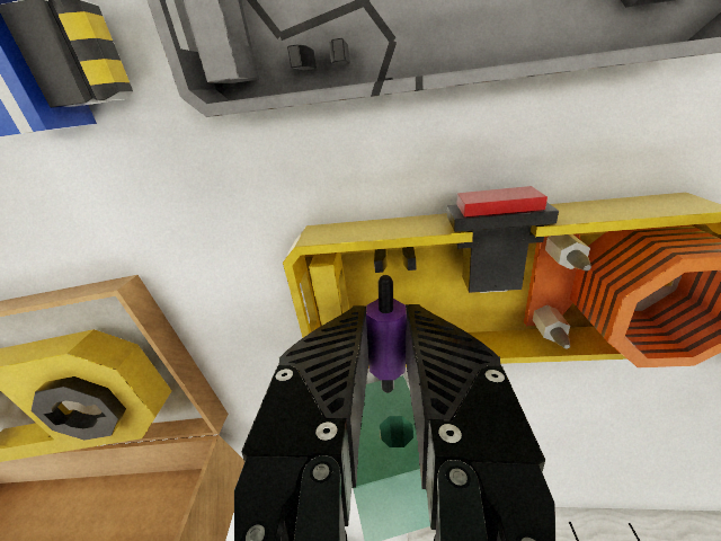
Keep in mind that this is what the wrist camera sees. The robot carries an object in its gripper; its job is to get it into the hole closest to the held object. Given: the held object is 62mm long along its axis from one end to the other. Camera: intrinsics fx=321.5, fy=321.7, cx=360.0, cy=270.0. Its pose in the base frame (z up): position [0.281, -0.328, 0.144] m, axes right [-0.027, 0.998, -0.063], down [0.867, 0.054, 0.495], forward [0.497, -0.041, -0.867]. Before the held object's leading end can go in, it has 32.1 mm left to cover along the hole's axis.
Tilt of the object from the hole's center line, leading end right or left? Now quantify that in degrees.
Left, 3.1 degrees
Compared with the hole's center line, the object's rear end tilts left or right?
Right
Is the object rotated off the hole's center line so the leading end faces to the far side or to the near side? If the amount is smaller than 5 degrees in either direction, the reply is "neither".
neither
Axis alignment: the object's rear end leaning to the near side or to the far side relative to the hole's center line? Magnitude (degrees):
Far side, 0.6 degrees
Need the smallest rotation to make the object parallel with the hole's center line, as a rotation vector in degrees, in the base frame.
[0, 1, 3]
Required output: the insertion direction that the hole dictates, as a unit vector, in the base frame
[0.99, 0.14, 0.00]
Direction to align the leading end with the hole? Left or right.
Right
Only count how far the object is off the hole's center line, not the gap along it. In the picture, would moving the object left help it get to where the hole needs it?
No
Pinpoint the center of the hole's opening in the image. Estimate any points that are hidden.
(396, 431)
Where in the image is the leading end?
(387, 389)
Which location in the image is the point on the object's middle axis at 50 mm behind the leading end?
(385, 302)
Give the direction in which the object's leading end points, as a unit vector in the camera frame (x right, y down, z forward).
[0.05, 0.88, 0.48]
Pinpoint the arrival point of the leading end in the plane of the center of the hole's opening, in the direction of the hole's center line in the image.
(391, 431)
